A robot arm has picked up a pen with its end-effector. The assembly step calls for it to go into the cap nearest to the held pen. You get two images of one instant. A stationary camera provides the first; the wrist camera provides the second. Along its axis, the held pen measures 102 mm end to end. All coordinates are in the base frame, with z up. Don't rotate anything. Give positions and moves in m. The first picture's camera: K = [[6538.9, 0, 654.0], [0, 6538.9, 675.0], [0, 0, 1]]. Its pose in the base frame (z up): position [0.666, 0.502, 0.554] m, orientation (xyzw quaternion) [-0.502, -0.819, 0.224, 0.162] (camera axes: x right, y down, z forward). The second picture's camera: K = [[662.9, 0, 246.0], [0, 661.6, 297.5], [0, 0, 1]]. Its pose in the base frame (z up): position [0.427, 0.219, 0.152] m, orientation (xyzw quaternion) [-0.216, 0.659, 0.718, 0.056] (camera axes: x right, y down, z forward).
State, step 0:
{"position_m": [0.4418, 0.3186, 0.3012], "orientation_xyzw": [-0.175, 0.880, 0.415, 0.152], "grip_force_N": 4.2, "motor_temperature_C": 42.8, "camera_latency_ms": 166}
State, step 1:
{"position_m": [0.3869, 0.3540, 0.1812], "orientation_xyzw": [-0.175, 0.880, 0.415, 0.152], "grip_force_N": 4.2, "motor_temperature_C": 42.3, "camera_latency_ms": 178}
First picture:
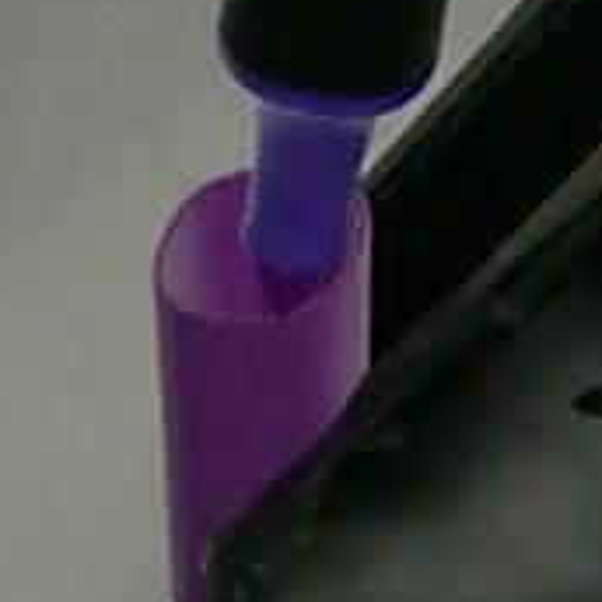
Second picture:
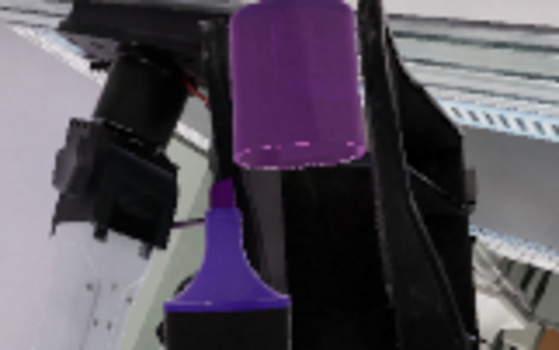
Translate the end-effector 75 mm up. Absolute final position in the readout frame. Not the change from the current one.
[0.3869, 0.3540, 0.2562]
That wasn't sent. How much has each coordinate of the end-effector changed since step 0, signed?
[-0.0549, 0.0354, -0.1200]
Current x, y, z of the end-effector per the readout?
[0.3869, 0.3540, 0.1812]
